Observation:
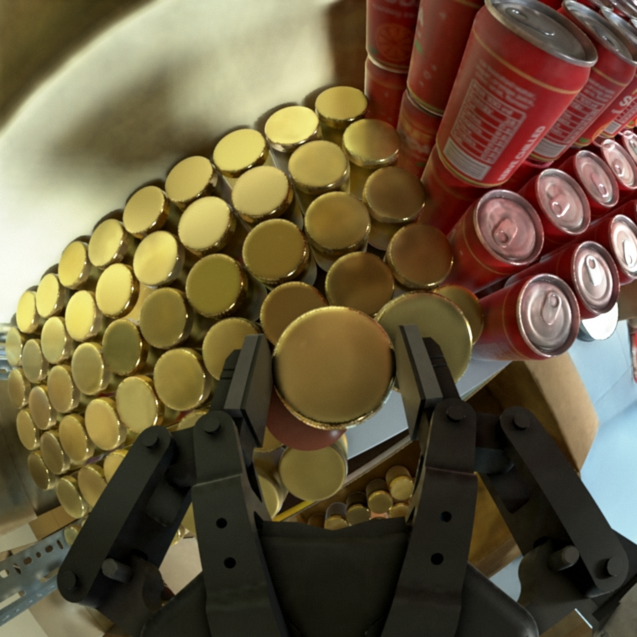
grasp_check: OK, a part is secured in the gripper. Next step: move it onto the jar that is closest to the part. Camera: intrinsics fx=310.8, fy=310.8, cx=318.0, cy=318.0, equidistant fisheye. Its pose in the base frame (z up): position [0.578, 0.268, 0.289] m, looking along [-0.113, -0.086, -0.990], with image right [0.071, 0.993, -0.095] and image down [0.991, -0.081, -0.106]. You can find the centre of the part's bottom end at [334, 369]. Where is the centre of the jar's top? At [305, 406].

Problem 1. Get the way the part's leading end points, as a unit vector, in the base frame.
[0.29, -0.02, -0.96]

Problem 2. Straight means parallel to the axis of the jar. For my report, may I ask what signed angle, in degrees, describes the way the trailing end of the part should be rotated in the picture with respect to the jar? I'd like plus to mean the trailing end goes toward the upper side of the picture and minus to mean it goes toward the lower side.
-17°

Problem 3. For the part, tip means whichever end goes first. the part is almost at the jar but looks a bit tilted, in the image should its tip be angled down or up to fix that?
its tip should be angled up.

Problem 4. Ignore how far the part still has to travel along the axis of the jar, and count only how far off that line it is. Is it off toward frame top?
Yes

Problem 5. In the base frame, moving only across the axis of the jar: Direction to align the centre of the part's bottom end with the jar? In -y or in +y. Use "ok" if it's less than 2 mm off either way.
-y

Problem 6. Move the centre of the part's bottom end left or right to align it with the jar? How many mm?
Left, 13.6 mm

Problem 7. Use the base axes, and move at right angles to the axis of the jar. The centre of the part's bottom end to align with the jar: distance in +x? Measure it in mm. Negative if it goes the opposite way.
+17.3

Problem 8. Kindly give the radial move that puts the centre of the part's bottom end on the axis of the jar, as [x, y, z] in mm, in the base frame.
[17.3, -14.8, 0.0]
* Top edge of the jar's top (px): [305, 359]
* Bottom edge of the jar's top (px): [305, 451]
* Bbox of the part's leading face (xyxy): [274, 313, 394, 430]
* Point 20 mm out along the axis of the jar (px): [298, 415]
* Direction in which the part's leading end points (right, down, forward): [0.09, 0.39, 0.92]
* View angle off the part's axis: 14°
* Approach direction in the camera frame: [0.09, 0.11, 0.99]

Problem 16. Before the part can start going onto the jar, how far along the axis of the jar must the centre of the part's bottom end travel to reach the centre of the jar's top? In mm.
Can't tell exactly when looking along the axis: probably 0 to 14 mm. A look from the side would help.
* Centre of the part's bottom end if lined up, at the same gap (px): [302, 411]
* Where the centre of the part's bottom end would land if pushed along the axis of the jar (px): [335, 367]
